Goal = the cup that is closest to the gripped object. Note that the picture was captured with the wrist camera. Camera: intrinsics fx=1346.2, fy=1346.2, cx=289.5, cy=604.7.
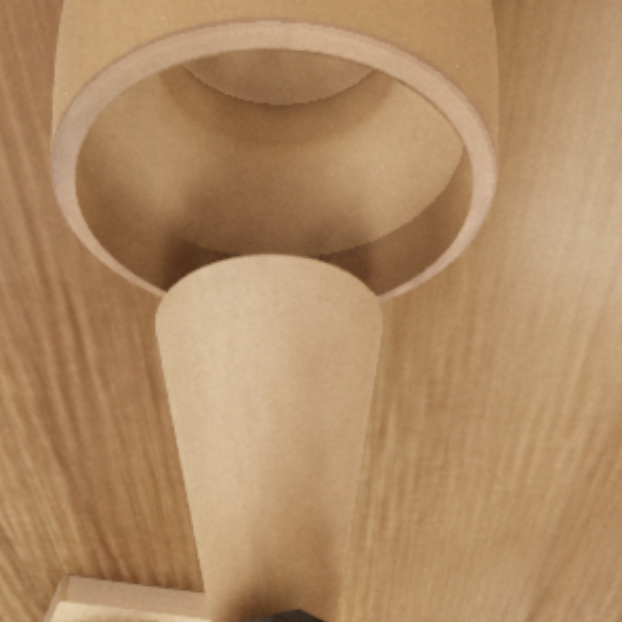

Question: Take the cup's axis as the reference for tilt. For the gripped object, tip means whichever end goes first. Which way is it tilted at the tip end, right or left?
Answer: left
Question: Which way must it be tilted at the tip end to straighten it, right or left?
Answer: right
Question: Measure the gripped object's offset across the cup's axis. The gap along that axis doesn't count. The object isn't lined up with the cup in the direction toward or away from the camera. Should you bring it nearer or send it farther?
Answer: Nearer
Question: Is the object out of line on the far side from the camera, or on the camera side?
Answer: On the far side from the camera, 8.2 mm.
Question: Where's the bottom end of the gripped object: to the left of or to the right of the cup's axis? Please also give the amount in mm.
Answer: left, 0.3 mm
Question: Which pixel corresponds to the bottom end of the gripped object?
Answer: (269, 323)
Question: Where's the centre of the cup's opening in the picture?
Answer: (274, 196)
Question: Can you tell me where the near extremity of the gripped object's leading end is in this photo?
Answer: (270, 251)
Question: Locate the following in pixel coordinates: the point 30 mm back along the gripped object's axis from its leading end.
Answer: (273, 571)
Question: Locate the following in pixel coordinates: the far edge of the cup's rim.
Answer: (272, 310)
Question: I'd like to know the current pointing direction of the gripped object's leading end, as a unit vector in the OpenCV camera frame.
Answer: [-0.02, -0.92, 0.39]
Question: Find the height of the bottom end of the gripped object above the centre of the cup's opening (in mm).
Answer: 10.7 mm
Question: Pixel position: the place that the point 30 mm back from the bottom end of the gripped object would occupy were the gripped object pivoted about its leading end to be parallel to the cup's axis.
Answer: (265, 573)
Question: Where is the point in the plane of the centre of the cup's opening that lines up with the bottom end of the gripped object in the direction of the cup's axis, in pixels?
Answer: (270, 243)
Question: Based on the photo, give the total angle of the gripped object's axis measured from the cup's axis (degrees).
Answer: 1.9 degrees
